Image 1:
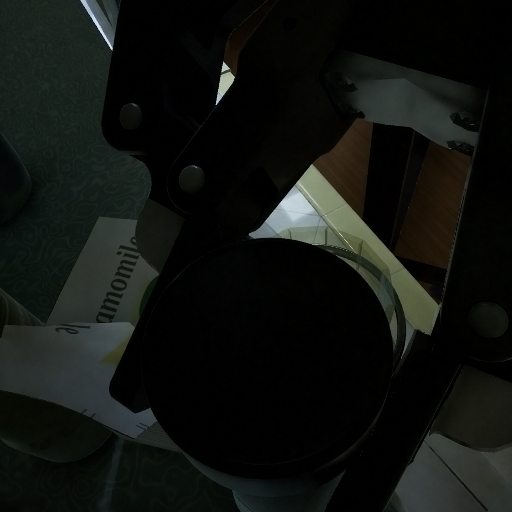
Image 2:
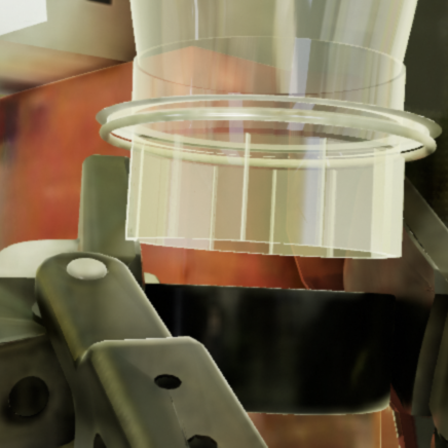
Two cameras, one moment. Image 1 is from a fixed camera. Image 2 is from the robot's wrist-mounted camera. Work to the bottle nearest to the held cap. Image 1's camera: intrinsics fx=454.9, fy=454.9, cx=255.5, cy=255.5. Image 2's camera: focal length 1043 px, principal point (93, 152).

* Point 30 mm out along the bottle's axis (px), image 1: (306, 198)
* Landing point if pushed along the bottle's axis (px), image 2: (253, 254)
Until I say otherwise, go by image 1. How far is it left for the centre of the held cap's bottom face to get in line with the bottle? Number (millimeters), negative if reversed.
-10.0
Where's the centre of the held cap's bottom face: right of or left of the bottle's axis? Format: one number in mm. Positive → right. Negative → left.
-10.0
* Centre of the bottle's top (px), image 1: (310, 289)
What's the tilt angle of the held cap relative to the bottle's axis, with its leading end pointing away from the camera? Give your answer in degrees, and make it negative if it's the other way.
0
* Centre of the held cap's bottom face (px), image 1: (270, 372)
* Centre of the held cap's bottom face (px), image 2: (252, 287)
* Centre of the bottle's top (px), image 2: (257, 248)
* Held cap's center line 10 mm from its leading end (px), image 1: (266, 352)
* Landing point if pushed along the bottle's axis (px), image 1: (273, 381)
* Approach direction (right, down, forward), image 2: [0.07, -0.99, 0.13]
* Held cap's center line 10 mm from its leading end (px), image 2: (250, 356)
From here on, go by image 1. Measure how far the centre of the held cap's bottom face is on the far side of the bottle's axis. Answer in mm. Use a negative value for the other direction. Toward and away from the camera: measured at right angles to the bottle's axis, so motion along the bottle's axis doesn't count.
-18.8
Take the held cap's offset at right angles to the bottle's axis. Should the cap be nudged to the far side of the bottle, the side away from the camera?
Yes
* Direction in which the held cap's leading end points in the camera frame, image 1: [0.10, 0.54, 0.83]
